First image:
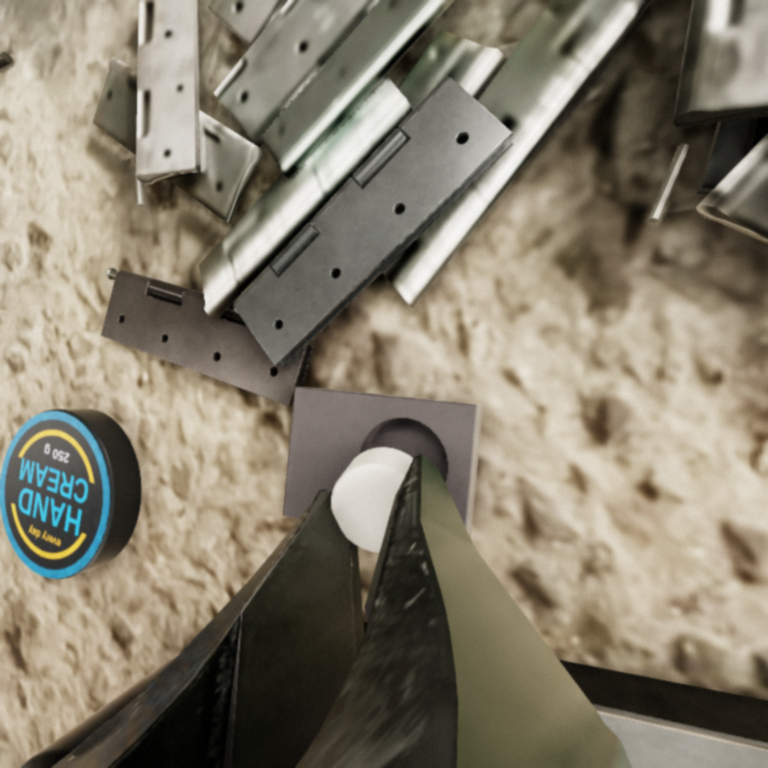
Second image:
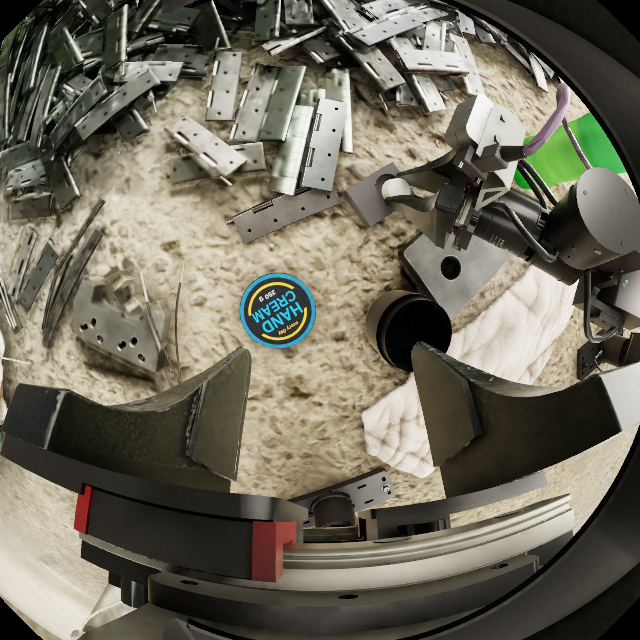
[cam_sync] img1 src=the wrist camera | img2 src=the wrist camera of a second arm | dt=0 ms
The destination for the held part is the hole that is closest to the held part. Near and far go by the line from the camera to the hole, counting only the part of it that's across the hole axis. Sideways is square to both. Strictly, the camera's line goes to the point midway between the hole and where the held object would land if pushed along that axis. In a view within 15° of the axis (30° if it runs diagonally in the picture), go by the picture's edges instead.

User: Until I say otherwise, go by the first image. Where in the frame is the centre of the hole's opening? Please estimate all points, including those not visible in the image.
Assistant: (401, 464)

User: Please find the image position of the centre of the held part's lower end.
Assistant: (387, 487)

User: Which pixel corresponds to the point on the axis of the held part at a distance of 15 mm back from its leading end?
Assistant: (376, 510)

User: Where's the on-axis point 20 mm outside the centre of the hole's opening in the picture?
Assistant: (382, 474)

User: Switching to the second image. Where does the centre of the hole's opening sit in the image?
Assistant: (388, 186)

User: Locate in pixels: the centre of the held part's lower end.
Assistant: (392, 192)

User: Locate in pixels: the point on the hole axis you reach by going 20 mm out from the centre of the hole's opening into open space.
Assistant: (394, 182)

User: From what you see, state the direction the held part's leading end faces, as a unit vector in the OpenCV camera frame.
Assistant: [-0.33, -0.30, 0.90]

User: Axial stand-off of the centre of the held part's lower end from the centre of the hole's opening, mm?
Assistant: 6 mm

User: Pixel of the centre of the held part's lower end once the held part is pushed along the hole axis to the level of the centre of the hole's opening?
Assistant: (390, 193)

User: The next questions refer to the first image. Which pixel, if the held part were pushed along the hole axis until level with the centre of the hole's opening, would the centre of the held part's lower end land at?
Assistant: (392, 484)

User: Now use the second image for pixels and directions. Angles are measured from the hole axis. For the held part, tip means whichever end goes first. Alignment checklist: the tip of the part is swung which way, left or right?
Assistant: left

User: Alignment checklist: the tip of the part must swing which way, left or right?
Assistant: right

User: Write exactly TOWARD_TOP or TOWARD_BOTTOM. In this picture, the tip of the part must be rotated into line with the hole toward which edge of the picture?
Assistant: TOWARD_BOTTOM

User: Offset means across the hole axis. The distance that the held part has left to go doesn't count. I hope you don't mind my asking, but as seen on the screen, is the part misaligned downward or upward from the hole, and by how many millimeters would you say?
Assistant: Downward, 8 mm
